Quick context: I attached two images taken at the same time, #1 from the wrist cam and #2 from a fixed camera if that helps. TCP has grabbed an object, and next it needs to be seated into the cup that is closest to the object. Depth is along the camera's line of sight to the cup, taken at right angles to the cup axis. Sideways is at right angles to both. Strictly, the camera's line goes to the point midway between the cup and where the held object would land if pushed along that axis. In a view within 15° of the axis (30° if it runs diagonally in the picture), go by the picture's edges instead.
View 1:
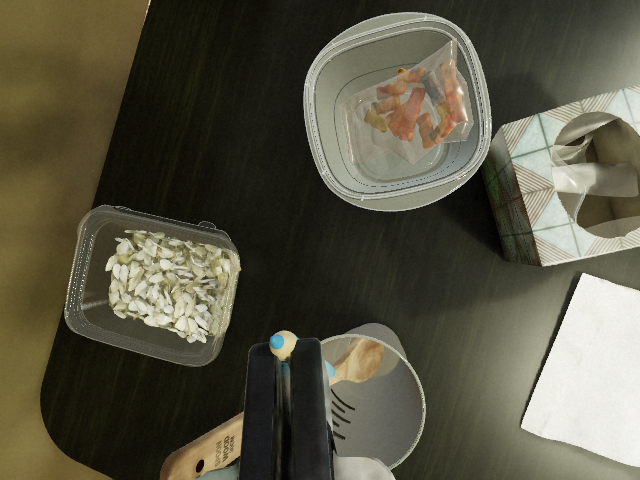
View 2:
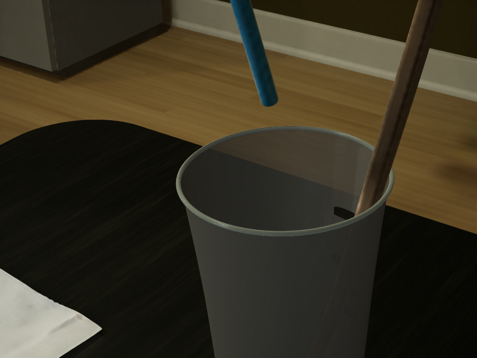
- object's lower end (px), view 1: [329, 372]
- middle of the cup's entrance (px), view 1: [353, 405]
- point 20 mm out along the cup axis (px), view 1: [349, 416]
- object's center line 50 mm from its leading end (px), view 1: [322, 368]
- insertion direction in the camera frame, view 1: [0.20, 0.02, 0.98]
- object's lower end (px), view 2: [270, 101]
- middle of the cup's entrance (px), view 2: [284, 174]
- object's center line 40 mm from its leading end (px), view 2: [246, 20]
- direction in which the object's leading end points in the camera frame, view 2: [0.24, 0.70, 0.67]
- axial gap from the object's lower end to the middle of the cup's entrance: 0.0537 m
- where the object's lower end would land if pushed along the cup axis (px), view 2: [274, 218]
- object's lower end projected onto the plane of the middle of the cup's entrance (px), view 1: [343, 351]
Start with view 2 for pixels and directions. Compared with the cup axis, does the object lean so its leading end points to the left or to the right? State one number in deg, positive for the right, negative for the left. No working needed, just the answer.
11
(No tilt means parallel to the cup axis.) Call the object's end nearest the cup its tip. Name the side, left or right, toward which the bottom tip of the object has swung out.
right
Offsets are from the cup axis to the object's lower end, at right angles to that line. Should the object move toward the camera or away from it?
away
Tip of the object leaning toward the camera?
No
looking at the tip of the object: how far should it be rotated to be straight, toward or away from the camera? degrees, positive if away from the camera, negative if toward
-15°
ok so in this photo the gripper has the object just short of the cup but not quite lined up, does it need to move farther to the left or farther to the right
farther to the right
